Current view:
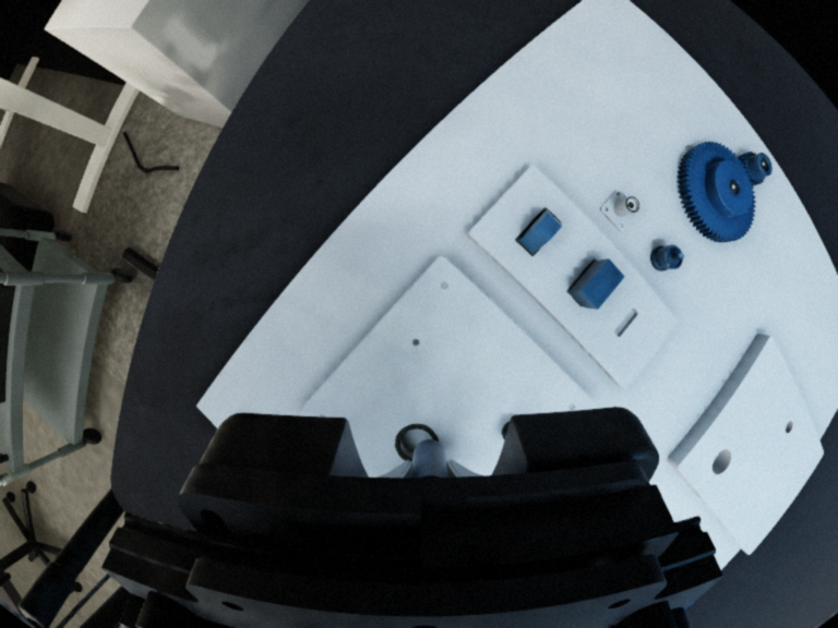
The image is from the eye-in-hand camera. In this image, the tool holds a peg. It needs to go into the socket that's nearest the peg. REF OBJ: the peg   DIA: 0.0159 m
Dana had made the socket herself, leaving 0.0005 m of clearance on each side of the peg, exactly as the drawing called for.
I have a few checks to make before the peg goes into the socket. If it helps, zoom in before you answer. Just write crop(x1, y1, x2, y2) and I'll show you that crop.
crop(370, 400, 480, 510)
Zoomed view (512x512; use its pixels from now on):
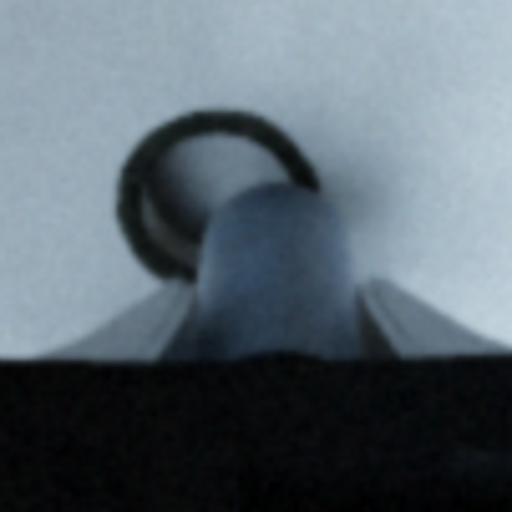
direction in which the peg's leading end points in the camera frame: [0.02, 0.04, 1.00]
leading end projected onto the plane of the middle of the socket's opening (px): (277, 237)
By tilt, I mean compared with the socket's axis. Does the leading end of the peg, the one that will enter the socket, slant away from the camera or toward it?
away
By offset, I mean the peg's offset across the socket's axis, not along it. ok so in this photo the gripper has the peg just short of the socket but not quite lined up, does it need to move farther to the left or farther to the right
farther to the left
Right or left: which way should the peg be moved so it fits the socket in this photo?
left
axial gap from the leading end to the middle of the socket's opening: 3.9 mm
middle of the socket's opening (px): (218, 206)
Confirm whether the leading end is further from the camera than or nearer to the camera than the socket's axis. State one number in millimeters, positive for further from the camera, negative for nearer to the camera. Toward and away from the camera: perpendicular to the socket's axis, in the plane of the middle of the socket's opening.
+3.4
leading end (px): (277, 251)
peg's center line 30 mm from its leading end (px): (278, 354)
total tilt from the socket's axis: 6°
